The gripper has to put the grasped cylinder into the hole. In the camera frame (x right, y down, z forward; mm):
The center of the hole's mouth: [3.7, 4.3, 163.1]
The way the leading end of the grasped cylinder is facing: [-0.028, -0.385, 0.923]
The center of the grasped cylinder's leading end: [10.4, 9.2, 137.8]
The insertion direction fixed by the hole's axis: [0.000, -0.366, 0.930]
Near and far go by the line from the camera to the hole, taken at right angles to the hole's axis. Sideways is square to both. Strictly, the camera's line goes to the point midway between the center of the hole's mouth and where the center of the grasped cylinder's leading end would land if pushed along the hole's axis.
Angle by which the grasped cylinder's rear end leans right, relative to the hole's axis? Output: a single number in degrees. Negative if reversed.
1
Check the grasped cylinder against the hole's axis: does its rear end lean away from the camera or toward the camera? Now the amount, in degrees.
Away, 1°
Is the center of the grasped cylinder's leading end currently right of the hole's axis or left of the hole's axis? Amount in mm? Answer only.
Right, 7.1 mm
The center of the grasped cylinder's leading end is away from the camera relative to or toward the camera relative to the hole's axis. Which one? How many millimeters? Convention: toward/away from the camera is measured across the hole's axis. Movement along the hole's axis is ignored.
Toward, 4.0 mm
